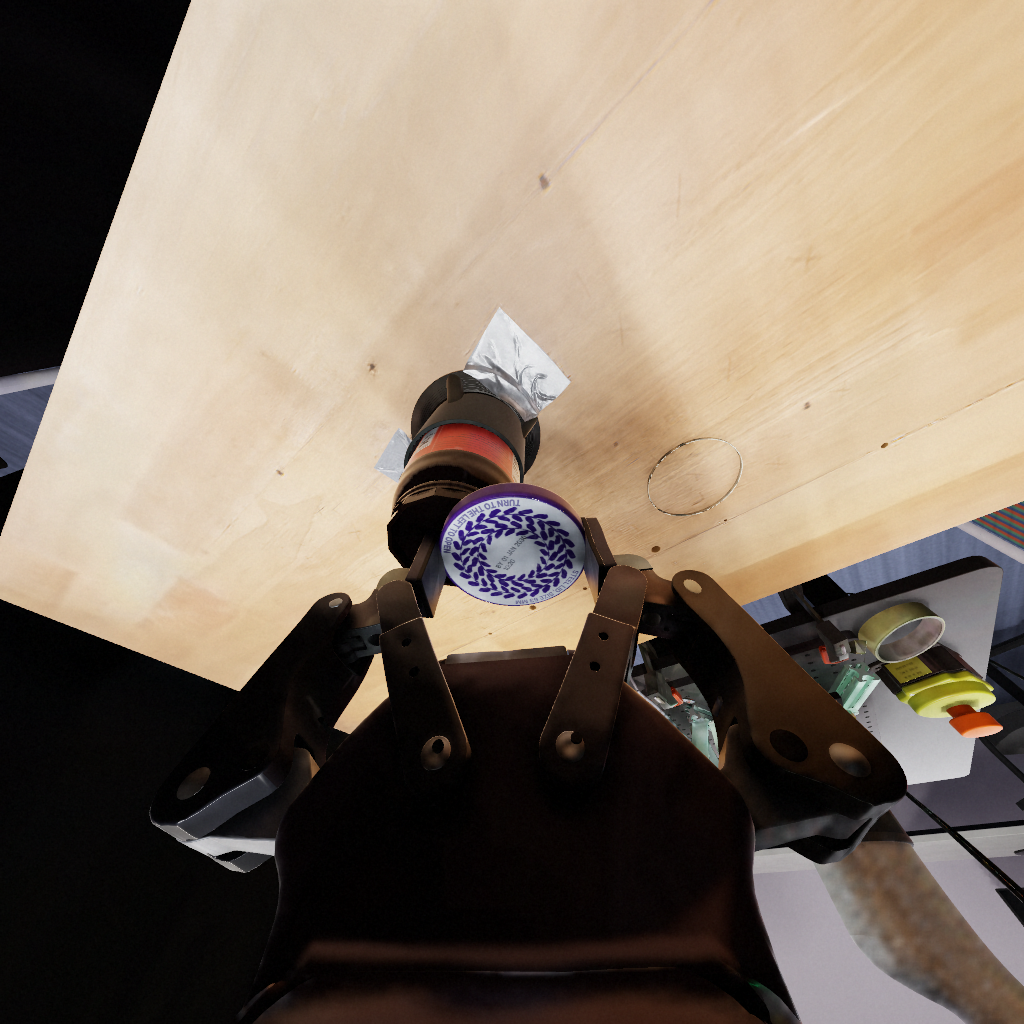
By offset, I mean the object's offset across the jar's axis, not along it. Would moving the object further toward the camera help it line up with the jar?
No
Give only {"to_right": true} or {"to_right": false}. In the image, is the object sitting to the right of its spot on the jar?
{"to_right": true}
